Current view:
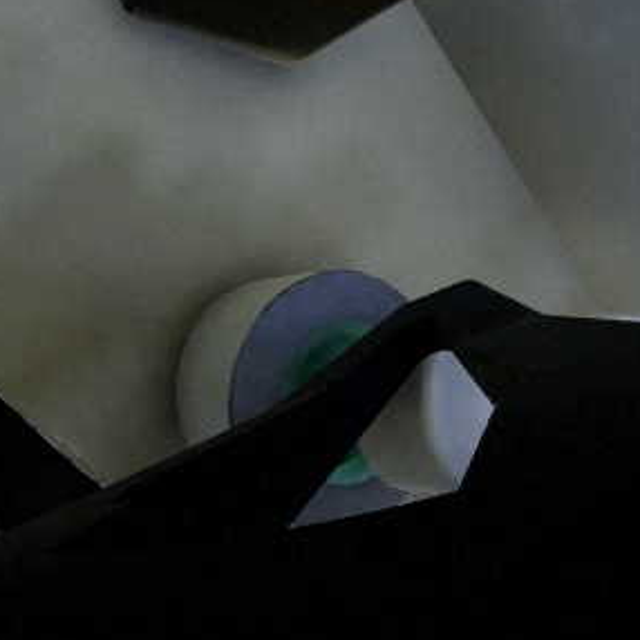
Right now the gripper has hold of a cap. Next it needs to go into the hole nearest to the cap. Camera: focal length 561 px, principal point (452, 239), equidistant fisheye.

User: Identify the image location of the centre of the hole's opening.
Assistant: (352, 403)
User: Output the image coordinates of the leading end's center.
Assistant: (410, 406)
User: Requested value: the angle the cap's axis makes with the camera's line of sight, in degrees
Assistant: 51°
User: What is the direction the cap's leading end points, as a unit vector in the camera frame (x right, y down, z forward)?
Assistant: [-0.82, 0.23, 0.52]
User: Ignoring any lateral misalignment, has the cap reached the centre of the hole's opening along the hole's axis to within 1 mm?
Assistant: no
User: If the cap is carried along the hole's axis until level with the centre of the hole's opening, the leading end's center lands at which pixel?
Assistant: (328, 395)
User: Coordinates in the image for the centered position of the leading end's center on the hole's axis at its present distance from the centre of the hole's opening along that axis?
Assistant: (435, 415)
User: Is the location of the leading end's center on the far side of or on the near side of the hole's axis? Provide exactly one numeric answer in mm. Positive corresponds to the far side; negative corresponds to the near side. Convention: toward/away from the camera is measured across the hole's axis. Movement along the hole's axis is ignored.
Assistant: -7
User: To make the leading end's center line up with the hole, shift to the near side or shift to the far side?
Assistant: far side
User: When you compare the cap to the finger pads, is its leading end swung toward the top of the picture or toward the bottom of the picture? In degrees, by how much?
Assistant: 0°
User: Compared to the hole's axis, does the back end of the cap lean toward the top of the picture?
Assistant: yes
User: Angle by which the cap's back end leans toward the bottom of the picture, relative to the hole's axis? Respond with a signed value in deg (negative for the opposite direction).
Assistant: -9
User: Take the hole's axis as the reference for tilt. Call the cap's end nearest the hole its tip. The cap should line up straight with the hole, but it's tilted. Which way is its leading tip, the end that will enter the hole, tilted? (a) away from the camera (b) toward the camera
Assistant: b
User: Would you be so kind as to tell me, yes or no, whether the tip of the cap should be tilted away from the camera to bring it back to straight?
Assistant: Yes
